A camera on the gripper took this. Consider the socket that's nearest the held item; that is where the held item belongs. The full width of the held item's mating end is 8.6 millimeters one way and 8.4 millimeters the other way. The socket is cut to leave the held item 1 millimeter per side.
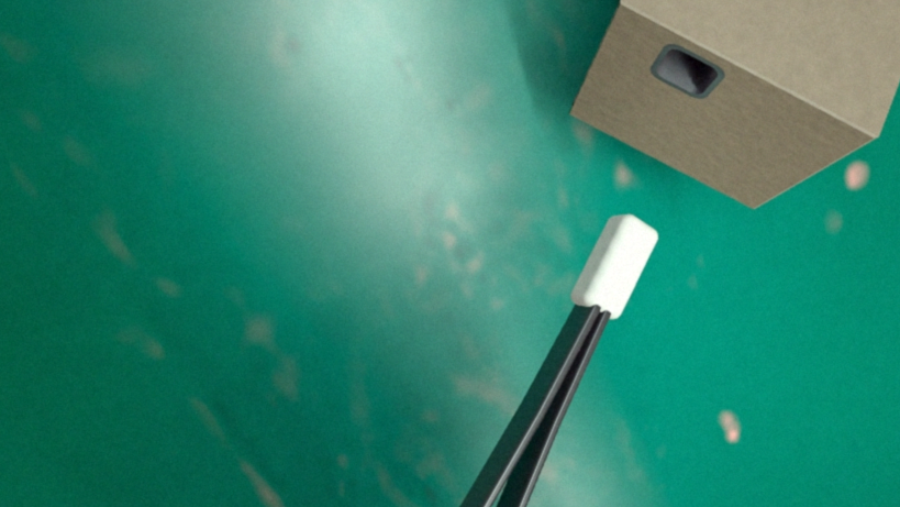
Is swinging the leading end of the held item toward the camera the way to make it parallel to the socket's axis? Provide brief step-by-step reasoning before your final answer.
If it were straight, the held item would be seen about 70° from end-on
It's seen about 73° from end-on
Its back end leans 73 - 70 = 3° away from the camera, so its leading end points toward the camera
Answer: No
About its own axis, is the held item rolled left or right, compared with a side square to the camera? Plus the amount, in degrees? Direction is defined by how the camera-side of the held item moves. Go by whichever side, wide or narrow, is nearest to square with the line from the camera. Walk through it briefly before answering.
Across its leading end, its midline runs from [619, 211] to [652, 233]
Square to the camera, that would run from [616, 213] to [655, 232]
So it's rolled about 25° right
Answer: Right, 25°
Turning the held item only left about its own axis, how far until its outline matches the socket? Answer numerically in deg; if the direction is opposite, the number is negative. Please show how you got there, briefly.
Across its leading end, its midline runs from [619, 211] to [652, 233]
Matched to the socket, that would run from [616, 212] to [655, 232]
So it's rolled about 17° right
Answer: 17
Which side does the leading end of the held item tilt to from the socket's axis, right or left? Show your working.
Leading end at [636, 222]
50 mm back along its center line: [514, 464]
If it were straight, that would be at [523, 470]
The difference has a component of 10.5 px left
At about 5.69 px/mm, that's 10.5 / 5.69 = 1.8 mm
Its back end leans asin(1.8 / 50) = 2° that way, so its leading end points right
Answer: Right
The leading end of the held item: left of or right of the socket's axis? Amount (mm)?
Right, 3.2 mm
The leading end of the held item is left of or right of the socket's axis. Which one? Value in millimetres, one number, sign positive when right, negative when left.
3.2
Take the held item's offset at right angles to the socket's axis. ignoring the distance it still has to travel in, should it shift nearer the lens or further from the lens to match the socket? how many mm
nearer the lens, 4.2 mm
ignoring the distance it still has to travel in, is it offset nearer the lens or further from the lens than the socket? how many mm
further from the lens, 4.2 mm
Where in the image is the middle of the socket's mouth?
[686, 72]
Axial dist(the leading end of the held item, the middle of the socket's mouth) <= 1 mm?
No
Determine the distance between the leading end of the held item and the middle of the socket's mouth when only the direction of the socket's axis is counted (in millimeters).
30.7 mm
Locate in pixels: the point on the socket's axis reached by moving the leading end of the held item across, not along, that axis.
[623, 208]
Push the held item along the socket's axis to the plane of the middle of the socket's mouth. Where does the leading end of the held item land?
[696, 90]
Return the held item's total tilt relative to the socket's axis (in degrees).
4°
